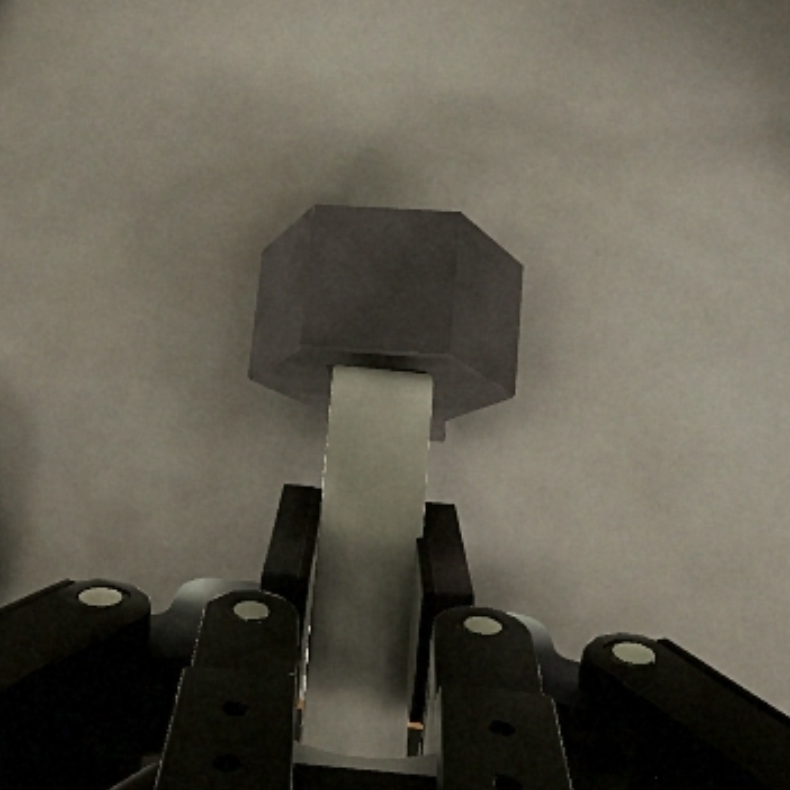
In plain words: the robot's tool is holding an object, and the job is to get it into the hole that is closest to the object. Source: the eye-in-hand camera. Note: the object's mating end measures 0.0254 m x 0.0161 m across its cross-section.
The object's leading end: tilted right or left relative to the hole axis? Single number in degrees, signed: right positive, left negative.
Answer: -0.3
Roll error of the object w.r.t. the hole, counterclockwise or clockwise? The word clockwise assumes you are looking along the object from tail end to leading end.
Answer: Clockwise
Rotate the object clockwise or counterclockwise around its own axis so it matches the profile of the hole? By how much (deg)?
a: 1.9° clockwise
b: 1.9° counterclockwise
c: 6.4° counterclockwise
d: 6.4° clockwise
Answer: c
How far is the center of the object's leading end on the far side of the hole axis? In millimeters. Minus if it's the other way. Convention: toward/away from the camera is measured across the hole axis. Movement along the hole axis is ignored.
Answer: -13.1
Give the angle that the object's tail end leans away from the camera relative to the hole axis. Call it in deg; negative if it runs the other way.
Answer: +1.0
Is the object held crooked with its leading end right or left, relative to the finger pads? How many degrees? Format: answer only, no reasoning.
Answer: Left, 0.1°
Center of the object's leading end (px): (379, 382)
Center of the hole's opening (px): (379, 388)
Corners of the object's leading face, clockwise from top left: (333, 359), (434, 369), (420, 402), (331, 394)
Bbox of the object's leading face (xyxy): [331, 359, 434, 402]
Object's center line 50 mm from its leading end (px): (354, 684)
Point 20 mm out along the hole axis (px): (369, 497)
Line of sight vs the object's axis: 74.9°
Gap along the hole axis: 2.6 mm
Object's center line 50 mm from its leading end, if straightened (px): (352, 684)
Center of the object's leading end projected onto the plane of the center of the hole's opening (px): (381, 367)
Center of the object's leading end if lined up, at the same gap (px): (378, 402)
